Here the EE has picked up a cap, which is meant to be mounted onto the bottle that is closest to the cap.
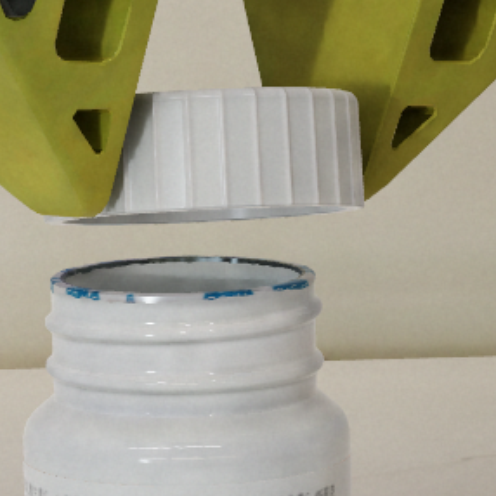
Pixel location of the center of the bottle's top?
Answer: (182, 273)
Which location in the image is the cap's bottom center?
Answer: (204, 216)
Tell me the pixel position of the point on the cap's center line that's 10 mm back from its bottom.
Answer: (200, 140)
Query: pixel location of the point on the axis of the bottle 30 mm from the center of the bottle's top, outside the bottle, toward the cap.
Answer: (177, 49)
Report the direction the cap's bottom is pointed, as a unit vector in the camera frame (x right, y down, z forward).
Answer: [0.05, 1.00, -0.06]
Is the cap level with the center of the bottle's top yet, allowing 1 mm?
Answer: no
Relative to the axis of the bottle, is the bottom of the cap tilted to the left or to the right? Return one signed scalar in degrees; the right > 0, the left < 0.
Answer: 1
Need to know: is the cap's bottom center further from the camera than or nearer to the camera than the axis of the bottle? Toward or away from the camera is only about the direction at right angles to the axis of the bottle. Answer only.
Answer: nearer
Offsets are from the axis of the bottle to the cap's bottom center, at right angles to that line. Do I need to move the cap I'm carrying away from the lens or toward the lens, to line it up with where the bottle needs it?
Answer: I need to move it away from the lens.
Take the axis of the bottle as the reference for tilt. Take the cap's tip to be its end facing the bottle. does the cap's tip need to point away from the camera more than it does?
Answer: yes
